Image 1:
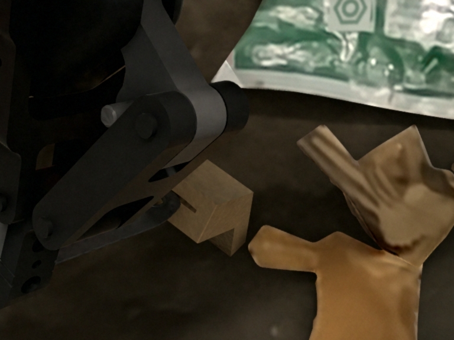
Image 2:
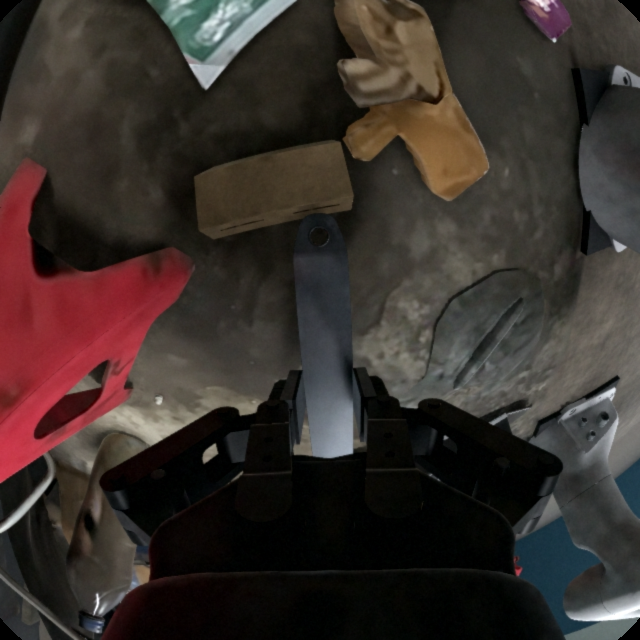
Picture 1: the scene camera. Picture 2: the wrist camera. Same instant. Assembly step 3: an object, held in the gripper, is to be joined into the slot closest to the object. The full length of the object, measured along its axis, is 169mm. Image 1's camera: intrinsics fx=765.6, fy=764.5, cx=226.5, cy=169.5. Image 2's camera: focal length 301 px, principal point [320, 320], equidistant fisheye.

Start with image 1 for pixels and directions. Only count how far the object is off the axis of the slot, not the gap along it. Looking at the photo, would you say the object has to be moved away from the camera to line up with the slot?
Yes

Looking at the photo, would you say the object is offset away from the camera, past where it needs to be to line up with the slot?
No

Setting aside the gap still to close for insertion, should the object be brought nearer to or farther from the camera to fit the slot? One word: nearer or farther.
farther

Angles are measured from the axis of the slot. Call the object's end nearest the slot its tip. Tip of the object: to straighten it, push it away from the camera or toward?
Away

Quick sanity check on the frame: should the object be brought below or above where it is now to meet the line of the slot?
Below

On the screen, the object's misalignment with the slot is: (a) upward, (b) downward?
(a) upward

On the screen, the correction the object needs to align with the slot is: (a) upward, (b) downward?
(b) downward
